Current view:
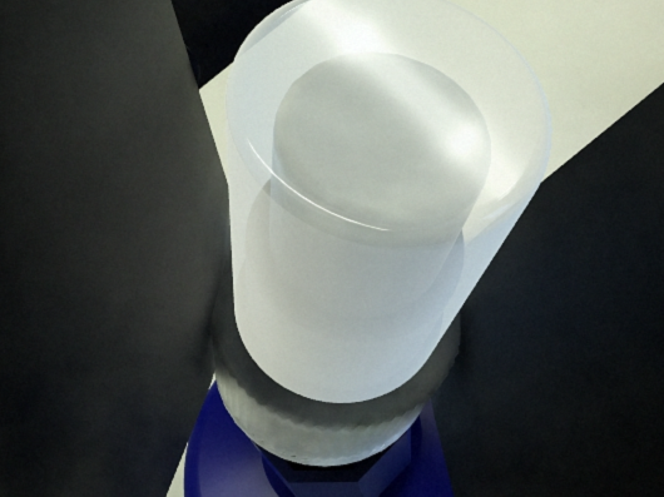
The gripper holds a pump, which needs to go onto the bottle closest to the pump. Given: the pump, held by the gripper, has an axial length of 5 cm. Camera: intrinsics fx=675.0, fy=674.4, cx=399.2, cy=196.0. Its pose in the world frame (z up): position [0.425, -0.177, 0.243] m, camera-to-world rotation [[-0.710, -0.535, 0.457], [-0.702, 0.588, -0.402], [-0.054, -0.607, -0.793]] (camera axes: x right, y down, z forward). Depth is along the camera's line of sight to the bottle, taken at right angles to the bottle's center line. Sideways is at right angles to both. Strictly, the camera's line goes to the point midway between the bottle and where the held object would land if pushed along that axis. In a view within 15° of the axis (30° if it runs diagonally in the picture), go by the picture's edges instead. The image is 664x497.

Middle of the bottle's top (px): [328, 400]
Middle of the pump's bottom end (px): [327, 350]
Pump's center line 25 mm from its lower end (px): [350, 264]
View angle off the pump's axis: 19°
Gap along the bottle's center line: 7.1 mm

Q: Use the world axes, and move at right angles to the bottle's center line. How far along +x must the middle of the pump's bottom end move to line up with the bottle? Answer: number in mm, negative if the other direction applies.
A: -2.2

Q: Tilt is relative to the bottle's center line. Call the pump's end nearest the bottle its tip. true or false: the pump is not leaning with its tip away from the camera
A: false

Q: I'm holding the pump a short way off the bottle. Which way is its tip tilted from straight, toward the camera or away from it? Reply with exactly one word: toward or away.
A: away

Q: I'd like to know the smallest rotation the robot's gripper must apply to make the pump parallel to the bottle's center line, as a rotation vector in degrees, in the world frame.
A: [-6, 13, 0]

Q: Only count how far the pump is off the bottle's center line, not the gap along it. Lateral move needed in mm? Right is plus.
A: -2.0 mm

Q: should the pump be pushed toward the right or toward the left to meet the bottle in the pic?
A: toward the left

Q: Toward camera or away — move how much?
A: 3.2 mm toward the camera.

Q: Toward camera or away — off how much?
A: 3.2 mm away from the camera.

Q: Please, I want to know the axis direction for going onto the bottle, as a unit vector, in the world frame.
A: [0.00, 0.00, -1.00]

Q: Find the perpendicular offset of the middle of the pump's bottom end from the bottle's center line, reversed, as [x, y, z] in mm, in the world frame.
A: [-2.2, 3.1, 0.0]
